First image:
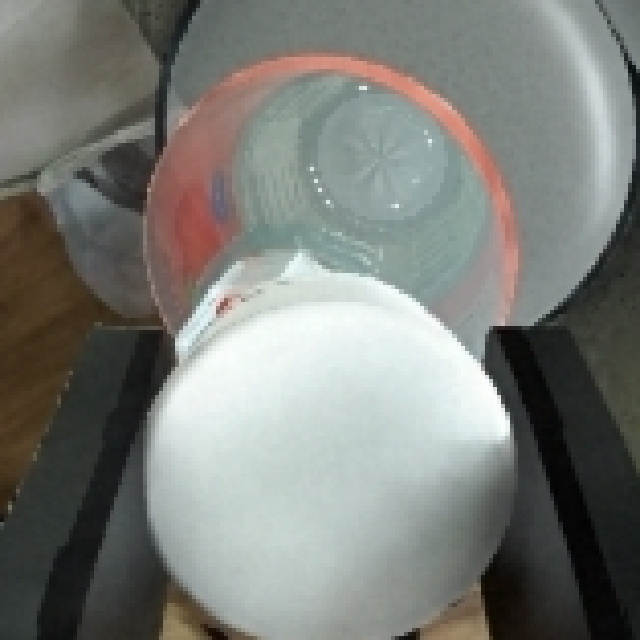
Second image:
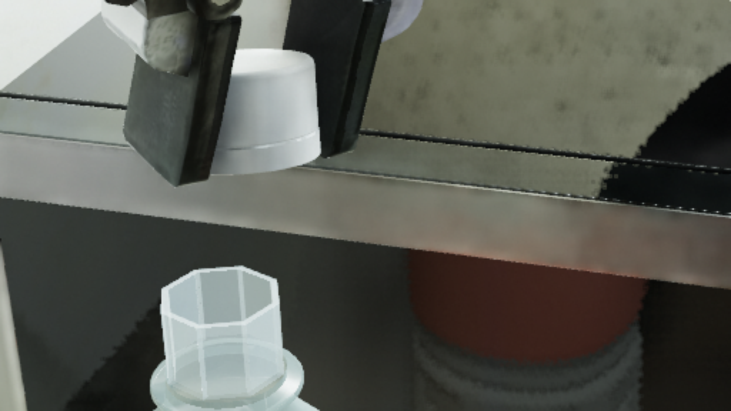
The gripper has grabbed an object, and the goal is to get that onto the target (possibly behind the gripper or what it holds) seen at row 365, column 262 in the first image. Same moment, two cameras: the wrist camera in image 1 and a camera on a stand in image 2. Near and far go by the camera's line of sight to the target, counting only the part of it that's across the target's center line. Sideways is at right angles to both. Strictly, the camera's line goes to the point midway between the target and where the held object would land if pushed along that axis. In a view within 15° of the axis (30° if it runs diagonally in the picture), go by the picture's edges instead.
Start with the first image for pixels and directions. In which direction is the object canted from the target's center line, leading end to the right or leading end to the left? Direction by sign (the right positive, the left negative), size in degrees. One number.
-3
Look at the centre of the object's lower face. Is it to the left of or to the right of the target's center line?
Right
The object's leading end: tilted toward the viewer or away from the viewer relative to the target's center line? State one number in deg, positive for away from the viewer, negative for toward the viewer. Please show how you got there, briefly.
Leading end at [324, 422]
20 mm back along its center line: [326, 492]
If it were straight, that would be at [292, 531]
The difference has a component of 45.3 px toward the viewer
At about 10.64 px/mm, that's 45.3 / 10.64 = 4.3 mm
Its back end leans asin(4.3 / 20) = 12° that way, so its leading end points away from the viewer
Answer: +12
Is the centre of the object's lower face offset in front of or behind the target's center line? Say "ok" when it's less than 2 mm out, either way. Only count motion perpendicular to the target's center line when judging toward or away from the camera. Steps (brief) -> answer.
The first image: leading end at [324, 422], target at [262, 365]
The second image: leading end at [244, 157], target at [220, 295]
Let g be the gap along the axis, d the offset away from the first image's camera, and s the offset to the right in the first image
s ≈ 9.3 mm
In the first image it looks 2.1 mm out along the axis: 0.42 g + 0.9 d - 0.1 s = 2.1
In the second image it looks 27.7 mm out along the axis: 0.87 g - 0.49 d + 0.1 s = 27.7
Solving: g = 25.9 mm, d = -8.7 mm
Answer: In front
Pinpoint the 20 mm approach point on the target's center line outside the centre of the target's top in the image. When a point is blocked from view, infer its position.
[227, 428]
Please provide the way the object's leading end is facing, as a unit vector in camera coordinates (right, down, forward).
[0.04, -0.09, 0.99]
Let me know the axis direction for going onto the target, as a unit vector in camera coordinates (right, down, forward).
[0.17, -0.26, 0.95]
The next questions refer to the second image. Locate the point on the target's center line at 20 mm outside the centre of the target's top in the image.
[212, 209]
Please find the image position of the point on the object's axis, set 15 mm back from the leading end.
[240, 85]
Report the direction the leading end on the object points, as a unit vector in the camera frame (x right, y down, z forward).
[0.05, 0.97, 0.25]
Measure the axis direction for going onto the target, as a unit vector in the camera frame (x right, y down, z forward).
[0.03, 0.89, 0.46]
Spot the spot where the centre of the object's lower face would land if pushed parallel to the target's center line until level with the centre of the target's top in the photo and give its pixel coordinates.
[252, 268]
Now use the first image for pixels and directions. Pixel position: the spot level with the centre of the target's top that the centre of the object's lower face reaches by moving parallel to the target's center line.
[348, 338]
